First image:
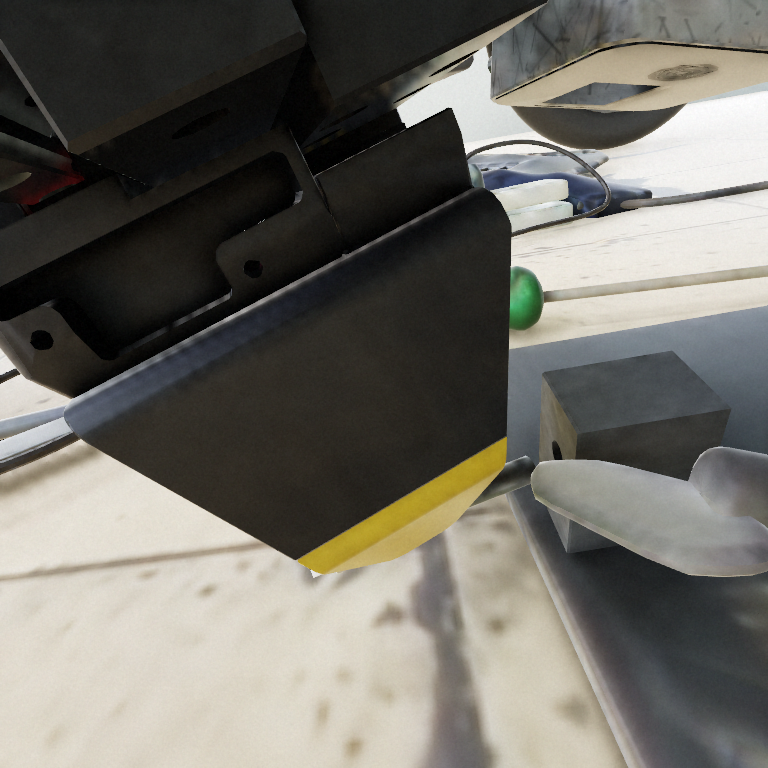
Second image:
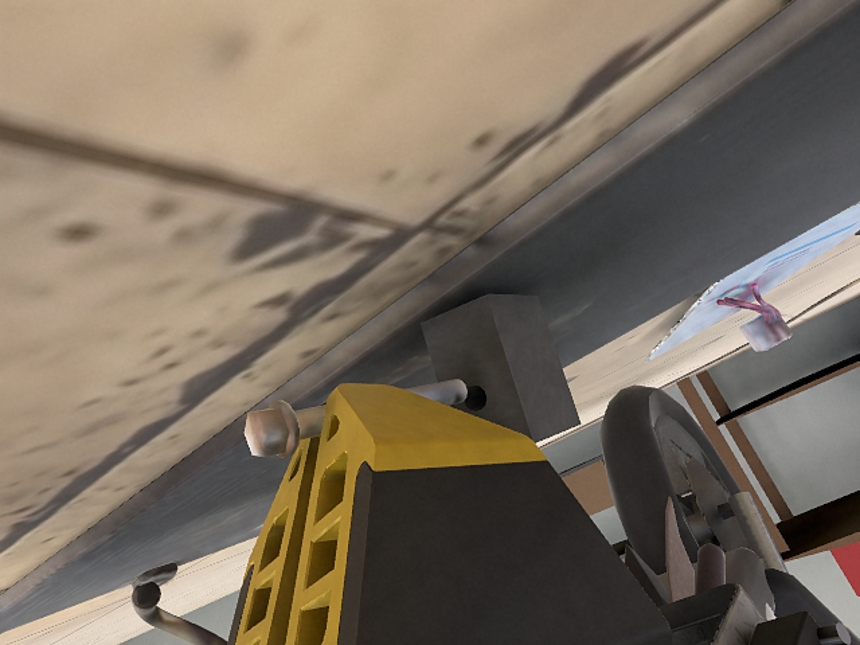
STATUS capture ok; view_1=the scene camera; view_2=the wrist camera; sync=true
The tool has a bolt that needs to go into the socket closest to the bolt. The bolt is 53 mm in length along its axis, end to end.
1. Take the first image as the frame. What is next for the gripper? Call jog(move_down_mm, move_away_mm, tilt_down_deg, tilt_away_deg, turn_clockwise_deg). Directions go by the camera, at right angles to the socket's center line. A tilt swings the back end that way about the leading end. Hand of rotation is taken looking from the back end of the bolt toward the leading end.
jog(-2.0, -1.7, -11, 9, 0)
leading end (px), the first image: (531, 468)
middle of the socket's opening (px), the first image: (557, 454)
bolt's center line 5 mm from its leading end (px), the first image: (511, 476)
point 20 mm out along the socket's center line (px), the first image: (468, 469)
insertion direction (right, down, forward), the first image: [0.99, -0.17, -0.02]
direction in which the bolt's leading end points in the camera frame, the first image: [0.93, -0.32, 0.17]
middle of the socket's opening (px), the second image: (474, 398)
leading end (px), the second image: (458, 390)
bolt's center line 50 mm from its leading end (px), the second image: (269, 431)
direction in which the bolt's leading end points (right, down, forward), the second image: [0.74, -0.08, 0.67]
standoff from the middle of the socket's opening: 6.0 mm
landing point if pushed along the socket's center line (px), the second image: (470, 388)
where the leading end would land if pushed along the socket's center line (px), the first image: (557, 464)
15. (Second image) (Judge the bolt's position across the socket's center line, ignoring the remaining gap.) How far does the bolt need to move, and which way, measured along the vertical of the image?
2.6 mm toward the bottom
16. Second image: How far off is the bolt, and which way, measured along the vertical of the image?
2.6 mm toward the top
